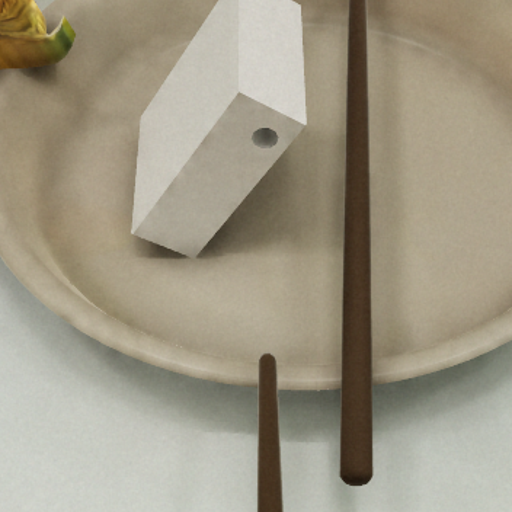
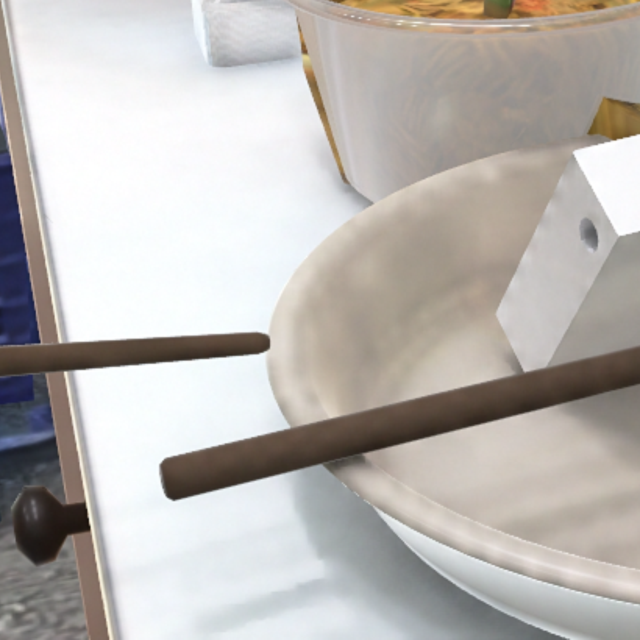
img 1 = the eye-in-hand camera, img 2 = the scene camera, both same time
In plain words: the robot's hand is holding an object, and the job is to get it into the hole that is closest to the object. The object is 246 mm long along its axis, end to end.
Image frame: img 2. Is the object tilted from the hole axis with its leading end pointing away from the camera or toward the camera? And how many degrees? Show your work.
If it were straight, the object would be seen about 73° from end-on
It's seen about 67° from end-on
Its tail end leans 73 - 67 = 6° toward the camera, so its leading end points away from the camera
So: 6° away
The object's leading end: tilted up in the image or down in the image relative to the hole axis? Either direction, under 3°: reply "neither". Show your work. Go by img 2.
Leading end at (267, 342)
30 mm back along its center line: (109, 353)
If it were straight, that would be at (109, 384)
The difference has a component of 29.6 px up in the image
At about 5.7 px/mm, that's 29.6 / 5.7 = 5.2 mm
Its tail end leans asin(5.2 / 30) = 10° that way, so its leading end points down in the image
So: down
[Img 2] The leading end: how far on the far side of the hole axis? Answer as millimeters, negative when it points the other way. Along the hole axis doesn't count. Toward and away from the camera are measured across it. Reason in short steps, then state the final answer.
Img 2: leading end at (267, 342), hole at (588, 235)
Img 1: leading end at (267, 356), hole at (264, 138)
Let g be the gap along the axis, d the offset away from img 2's camera, and s the offset downward in img 2
s ≈ 3.9 mm
In img 2 it looks 60.7 mm out along the axis: 0.89 g + 0.46 d = 60.7
In img 1 it looks -0.2 mm across the axis (right is positive): -0.85 d + 0.52 s = -0.2
Solving: g = 66.8 mm, d = 2.6 mm
So: 2.6
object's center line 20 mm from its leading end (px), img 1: (268, 418)
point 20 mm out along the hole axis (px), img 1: (265, 193)
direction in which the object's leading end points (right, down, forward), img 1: [-0.08, -0.71, 0.70]
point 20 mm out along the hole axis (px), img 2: (496, 259)
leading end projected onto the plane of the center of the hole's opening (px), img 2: (587, 256)
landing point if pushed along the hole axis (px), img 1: (264, 152)
